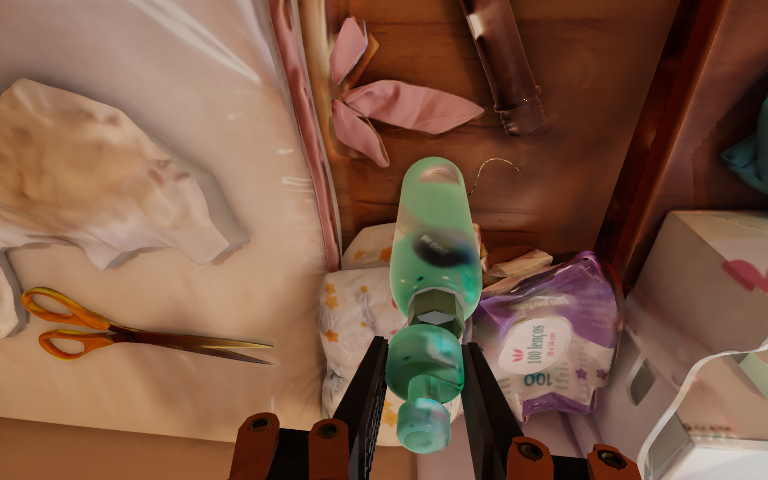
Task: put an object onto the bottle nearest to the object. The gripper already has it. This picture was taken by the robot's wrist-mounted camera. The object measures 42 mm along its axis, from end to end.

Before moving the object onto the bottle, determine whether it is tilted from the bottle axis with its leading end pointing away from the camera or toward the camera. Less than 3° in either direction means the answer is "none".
Away
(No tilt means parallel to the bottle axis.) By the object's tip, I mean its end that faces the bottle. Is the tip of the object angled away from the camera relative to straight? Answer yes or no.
yes
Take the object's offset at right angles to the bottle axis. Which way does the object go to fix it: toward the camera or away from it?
Away from the camera, 1.8 mm.
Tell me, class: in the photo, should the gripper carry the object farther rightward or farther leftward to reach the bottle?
It should carry it farther rightward.
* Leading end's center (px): (424, 350)
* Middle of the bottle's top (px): (436, 329)
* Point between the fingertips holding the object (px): (424, 362)
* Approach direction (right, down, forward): [0.11, -0.56, 0.82]
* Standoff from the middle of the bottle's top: 0.0142 m
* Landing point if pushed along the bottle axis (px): (424, 326)
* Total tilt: 3.9°
